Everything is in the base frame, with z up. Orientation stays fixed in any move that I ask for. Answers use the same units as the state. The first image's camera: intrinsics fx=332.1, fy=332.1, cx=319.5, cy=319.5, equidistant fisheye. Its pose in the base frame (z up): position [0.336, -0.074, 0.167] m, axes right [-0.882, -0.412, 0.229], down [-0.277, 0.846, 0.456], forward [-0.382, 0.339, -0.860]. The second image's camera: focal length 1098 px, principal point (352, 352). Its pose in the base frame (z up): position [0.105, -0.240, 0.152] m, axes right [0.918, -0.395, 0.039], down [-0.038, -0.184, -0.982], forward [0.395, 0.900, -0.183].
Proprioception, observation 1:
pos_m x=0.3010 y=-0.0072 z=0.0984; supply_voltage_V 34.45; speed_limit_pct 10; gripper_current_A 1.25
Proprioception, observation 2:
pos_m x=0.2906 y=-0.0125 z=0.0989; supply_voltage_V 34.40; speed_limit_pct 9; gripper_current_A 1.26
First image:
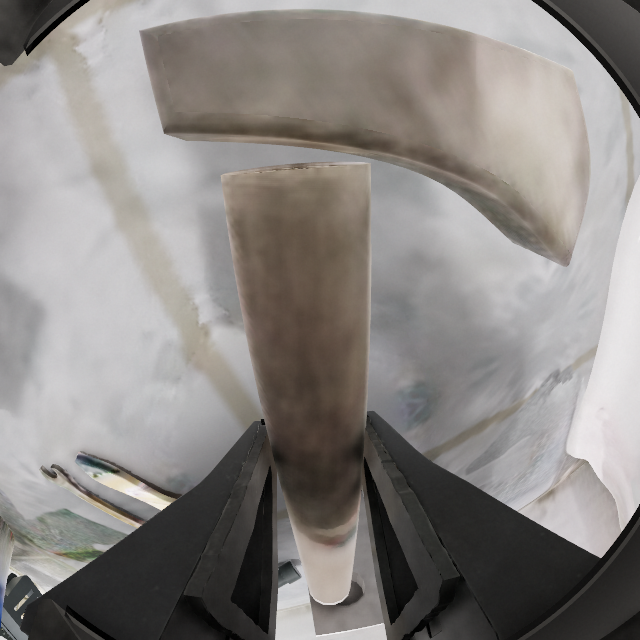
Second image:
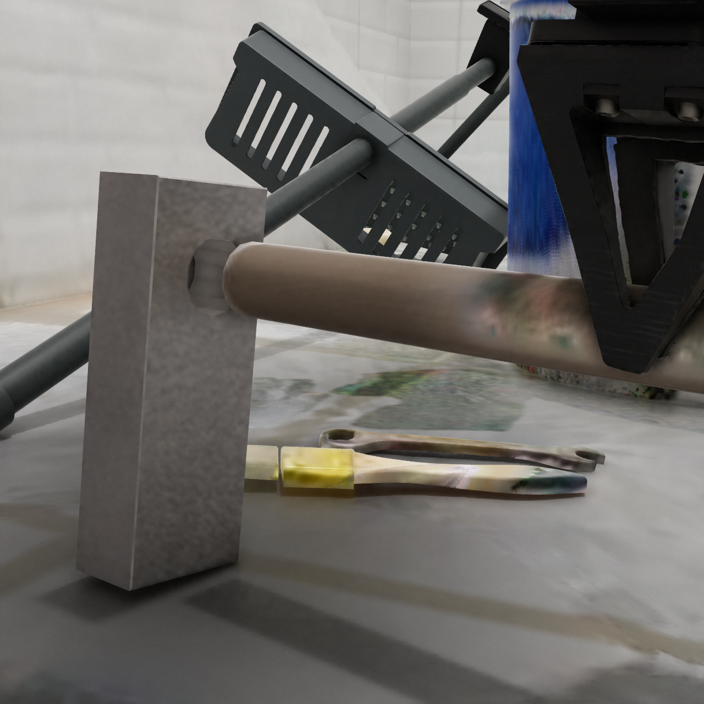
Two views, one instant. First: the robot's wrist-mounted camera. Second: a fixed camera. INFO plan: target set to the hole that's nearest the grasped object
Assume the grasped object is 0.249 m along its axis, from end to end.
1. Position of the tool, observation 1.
x=0.3010 y=-0.0072 z=0.0984
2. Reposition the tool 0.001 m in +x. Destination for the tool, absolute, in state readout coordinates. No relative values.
x=0.2916 y=-0.0125 z=0.0989
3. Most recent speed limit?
9%
